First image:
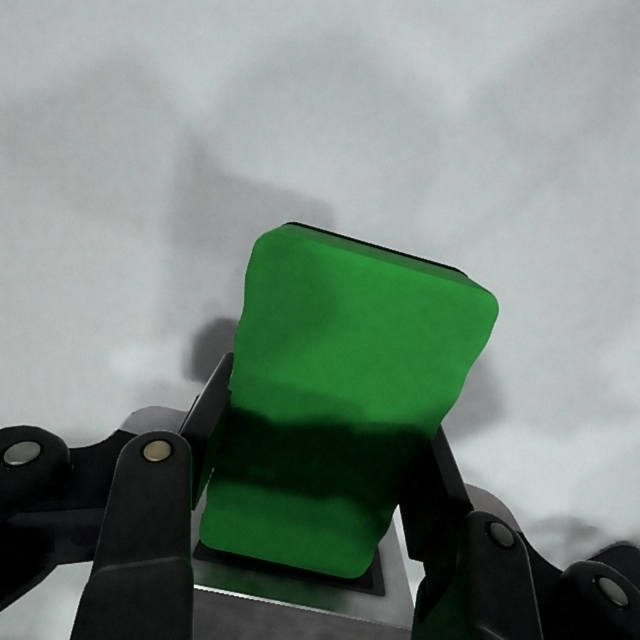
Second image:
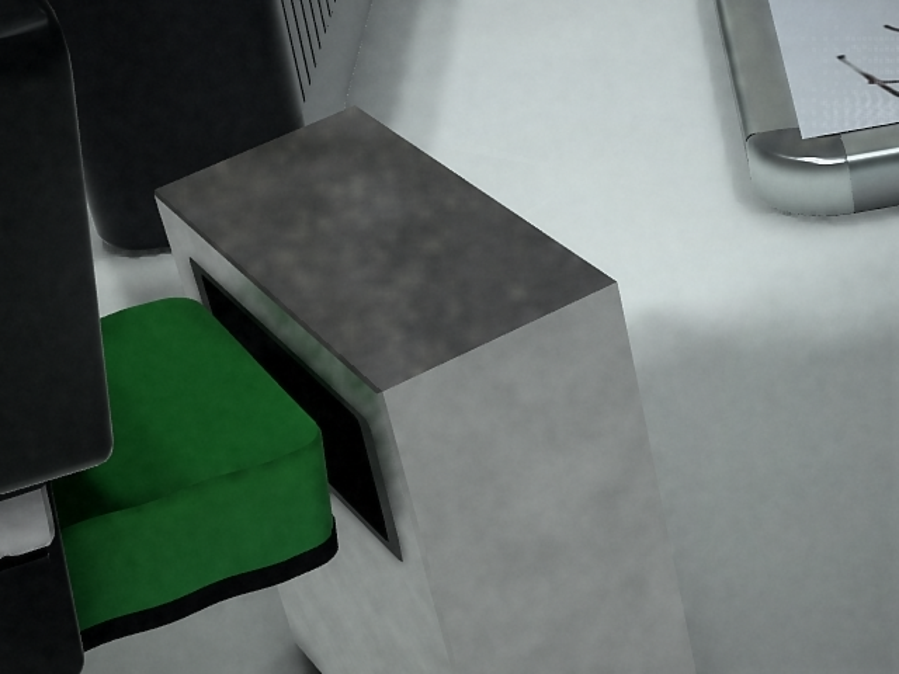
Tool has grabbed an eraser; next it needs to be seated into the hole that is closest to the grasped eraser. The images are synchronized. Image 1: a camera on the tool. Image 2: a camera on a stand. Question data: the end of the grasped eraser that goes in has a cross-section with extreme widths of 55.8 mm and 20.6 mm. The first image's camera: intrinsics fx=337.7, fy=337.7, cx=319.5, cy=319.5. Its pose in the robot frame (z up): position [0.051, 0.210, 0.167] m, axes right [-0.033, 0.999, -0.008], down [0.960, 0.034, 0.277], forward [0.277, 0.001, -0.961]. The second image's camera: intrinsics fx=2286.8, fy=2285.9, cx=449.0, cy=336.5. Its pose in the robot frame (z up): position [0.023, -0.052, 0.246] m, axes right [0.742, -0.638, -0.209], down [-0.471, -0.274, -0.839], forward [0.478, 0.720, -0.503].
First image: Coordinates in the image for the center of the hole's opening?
[293, 542]

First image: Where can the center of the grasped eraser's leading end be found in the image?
[283, 535]

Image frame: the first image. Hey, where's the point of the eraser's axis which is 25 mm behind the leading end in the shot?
[301, 485]

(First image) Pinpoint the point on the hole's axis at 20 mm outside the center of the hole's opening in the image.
[307, 499]

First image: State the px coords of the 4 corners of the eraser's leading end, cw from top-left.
[223, 493], [350, 523], [353, 582], [203, 548]

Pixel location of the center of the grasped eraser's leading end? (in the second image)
[269, 417]

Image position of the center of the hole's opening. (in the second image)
[291, 403]

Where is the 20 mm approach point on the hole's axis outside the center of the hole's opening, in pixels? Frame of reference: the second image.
[170, 459]

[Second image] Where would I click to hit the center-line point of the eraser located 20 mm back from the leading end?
[140, 460]

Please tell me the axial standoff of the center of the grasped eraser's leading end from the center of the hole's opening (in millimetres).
5

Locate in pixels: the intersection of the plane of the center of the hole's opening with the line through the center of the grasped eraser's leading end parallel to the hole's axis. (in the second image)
[300, 402]

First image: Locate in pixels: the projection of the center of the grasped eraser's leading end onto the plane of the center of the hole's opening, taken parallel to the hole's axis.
[280, 546]

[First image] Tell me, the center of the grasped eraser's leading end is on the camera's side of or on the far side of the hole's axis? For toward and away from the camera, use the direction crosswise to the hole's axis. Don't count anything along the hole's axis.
camera's side

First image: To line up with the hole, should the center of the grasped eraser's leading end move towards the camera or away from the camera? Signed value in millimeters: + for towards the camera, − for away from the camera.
-3

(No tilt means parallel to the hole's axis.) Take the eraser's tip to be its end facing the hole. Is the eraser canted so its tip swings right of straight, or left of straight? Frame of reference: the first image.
Left

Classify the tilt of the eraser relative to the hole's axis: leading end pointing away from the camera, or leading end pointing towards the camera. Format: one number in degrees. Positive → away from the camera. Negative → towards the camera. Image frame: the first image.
+6.3

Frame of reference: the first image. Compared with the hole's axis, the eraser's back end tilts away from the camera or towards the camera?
towards

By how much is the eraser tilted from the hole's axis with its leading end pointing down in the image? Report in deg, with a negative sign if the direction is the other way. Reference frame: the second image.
+6.2

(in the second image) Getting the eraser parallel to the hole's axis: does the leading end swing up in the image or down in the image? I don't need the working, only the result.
up
